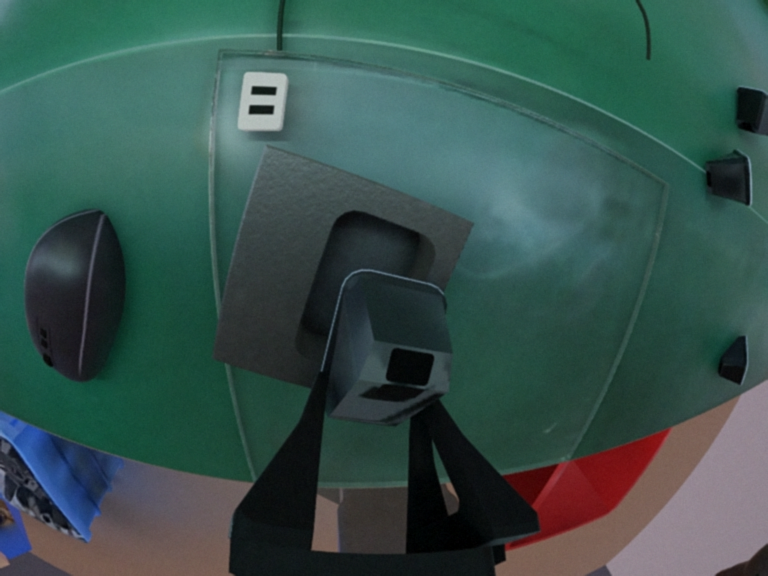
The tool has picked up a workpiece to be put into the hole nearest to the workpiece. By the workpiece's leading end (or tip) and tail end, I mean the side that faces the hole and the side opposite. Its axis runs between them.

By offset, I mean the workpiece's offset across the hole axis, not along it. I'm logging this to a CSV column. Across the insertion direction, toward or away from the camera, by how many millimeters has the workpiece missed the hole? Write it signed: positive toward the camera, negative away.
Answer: -22.4

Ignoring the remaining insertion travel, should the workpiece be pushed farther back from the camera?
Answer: No.

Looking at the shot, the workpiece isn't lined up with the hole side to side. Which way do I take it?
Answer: Left

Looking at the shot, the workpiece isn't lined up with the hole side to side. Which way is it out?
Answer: Right

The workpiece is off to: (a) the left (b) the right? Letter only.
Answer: b

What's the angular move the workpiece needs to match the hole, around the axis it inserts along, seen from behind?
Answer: 6 degrees clockwise

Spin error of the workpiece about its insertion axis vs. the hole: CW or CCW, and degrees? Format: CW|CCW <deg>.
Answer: CCW 6

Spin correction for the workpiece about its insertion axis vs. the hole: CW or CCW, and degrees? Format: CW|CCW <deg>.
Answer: CW 6
